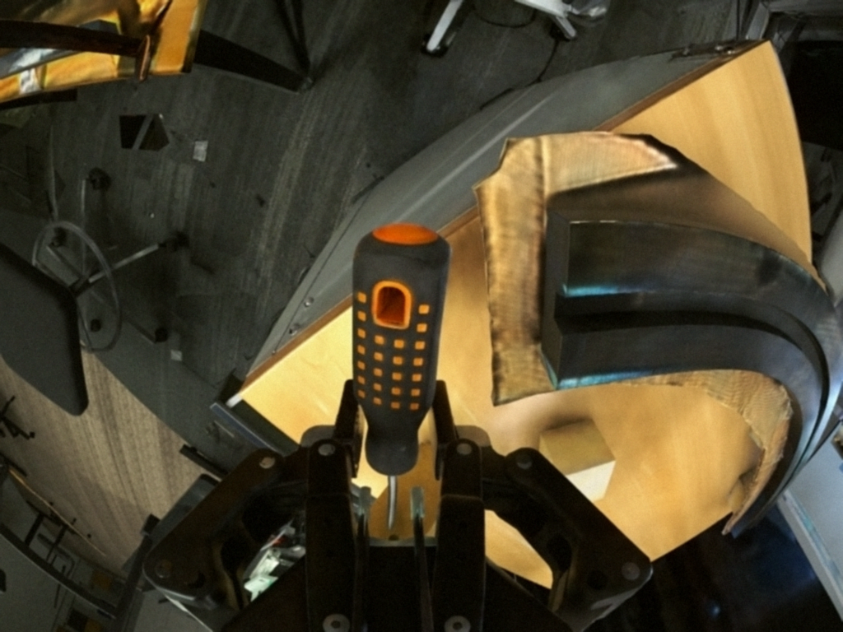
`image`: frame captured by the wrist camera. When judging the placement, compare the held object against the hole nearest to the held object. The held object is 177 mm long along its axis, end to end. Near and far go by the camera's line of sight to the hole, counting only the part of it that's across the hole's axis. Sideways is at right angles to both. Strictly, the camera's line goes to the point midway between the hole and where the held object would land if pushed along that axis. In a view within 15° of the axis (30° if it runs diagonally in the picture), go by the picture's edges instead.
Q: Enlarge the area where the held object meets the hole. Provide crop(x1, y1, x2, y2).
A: crop(340, 490, 440, 590)
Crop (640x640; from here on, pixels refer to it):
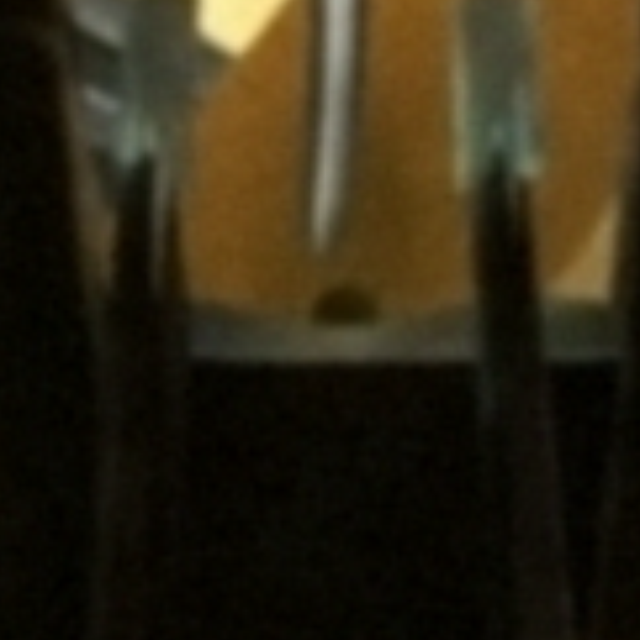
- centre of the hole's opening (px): (345, 313)
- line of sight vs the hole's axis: 32°
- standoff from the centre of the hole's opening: 2 mm
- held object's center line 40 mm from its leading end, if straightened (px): (157, 42)
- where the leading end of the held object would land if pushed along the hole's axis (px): (329, 264)
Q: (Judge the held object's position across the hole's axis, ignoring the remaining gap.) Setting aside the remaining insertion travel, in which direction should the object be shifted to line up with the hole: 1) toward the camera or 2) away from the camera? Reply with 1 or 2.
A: 1
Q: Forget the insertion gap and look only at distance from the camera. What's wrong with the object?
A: Too far from the camera.
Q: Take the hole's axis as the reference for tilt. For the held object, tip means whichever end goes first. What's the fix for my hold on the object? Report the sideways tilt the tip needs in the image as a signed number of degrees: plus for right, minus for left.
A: 17°
